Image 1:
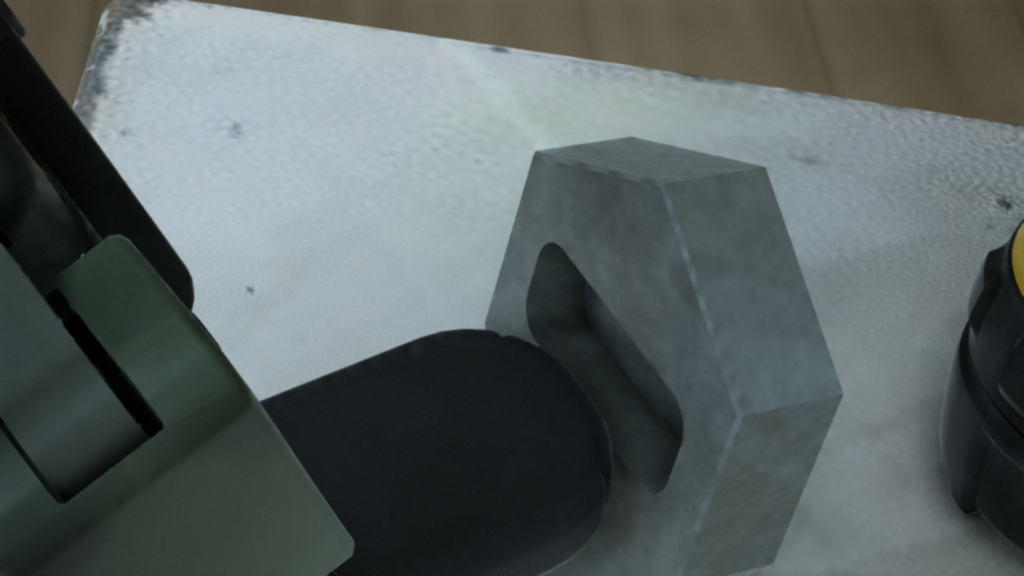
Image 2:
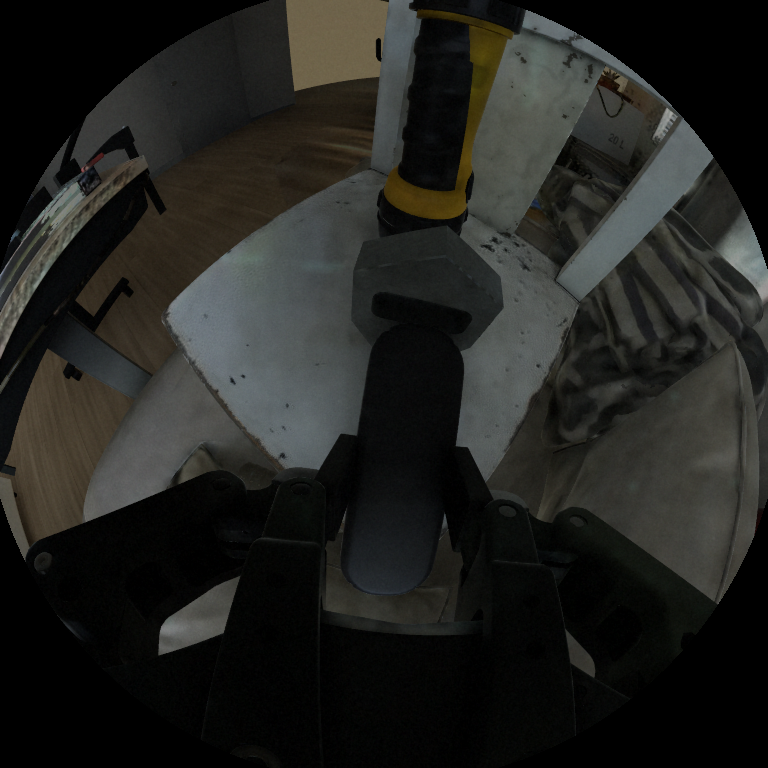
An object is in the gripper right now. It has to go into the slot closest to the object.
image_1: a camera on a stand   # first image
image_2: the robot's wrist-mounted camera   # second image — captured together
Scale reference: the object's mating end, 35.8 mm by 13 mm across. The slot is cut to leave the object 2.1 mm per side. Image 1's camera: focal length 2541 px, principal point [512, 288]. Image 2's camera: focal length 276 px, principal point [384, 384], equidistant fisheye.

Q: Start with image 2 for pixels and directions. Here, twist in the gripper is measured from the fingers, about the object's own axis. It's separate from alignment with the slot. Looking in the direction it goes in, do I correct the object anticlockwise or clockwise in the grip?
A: anticlockwise

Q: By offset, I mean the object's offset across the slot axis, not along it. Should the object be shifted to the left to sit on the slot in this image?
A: Yes

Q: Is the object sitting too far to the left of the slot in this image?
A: No

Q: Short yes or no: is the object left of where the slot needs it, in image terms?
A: No

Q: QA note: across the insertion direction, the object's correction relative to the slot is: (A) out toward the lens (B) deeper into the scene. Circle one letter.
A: A

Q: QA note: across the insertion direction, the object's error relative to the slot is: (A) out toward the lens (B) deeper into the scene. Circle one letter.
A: B

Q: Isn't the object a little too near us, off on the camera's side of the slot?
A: No

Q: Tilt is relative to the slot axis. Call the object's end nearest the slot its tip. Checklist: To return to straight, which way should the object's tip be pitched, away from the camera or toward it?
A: The tip should be pitched 13° away from the camera.

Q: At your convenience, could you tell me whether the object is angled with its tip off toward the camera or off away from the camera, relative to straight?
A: Toward

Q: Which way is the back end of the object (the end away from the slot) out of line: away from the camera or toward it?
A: Away from the camera

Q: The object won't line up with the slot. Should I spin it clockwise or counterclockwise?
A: Spin it 3° counterclockwise.

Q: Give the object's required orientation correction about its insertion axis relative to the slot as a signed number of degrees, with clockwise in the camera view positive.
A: -3°
